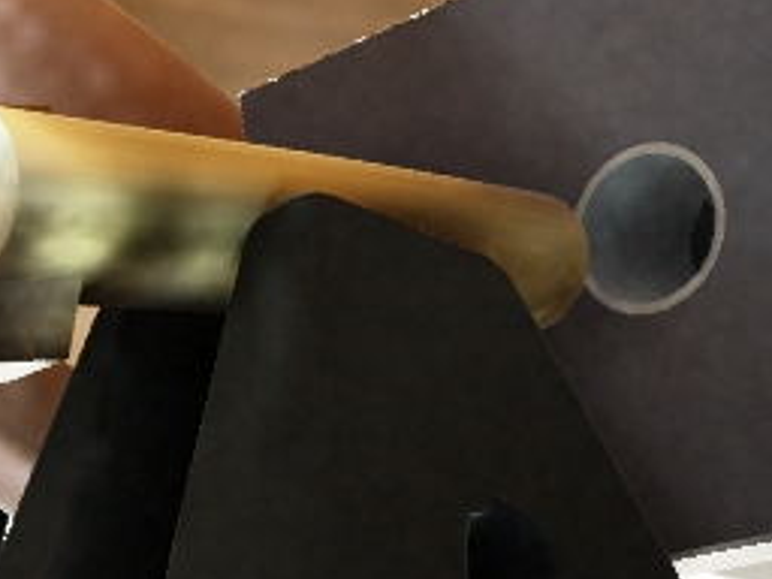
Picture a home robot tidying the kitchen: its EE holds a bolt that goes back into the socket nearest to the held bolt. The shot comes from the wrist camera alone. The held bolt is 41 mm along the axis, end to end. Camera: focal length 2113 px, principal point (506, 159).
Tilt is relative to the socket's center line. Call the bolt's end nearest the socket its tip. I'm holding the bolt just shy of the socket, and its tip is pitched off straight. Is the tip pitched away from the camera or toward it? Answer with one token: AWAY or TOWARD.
AWAY
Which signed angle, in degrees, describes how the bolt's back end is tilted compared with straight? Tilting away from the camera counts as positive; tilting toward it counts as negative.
-4°
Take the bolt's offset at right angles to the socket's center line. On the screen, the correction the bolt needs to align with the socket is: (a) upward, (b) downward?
(a) upward
